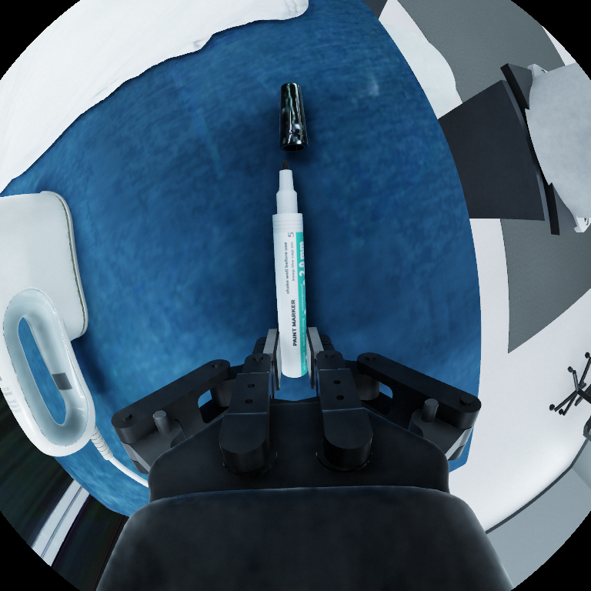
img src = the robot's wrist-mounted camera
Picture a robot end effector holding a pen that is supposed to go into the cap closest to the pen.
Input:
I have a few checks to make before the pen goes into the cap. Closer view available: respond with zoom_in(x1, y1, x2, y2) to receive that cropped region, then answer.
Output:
zoom_in(220, 110, 320, 210)
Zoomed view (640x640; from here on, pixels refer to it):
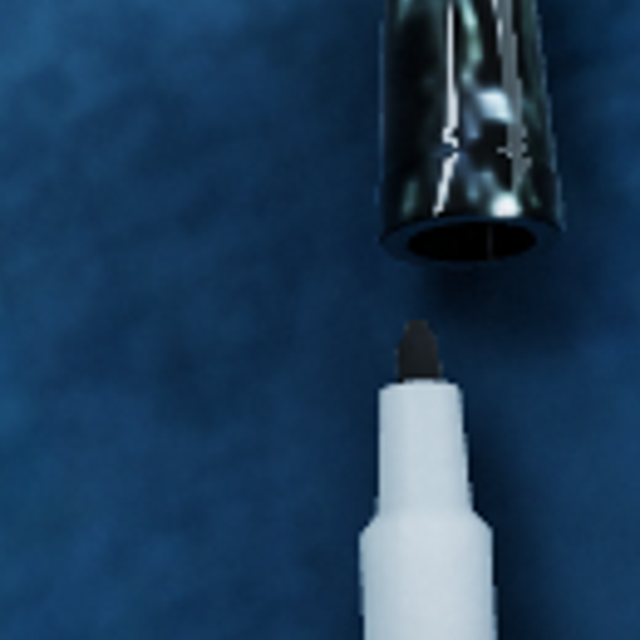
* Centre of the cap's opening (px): (471, 242)
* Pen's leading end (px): (416, 321)
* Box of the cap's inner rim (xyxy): [406, 221, 536, 261]
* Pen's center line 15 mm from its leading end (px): (423, 483)
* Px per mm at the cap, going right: 11.3
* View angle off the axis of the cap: 71°
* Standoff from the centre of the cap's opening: 8.0 mm
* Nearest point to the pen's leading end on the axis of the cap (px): (475, 324)
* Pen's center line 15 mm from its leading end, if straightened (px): (424, 483)
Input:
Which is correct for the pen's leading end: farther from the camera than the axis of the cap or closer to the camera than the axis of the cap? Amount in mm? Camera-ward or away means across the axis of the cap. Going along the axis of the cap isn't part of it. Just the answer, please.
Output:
1.9 mm closer
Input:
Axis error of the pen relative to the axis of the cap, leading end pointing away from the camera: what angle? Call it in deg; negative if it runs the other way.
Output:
1
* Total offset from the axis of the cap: 5.4 mm
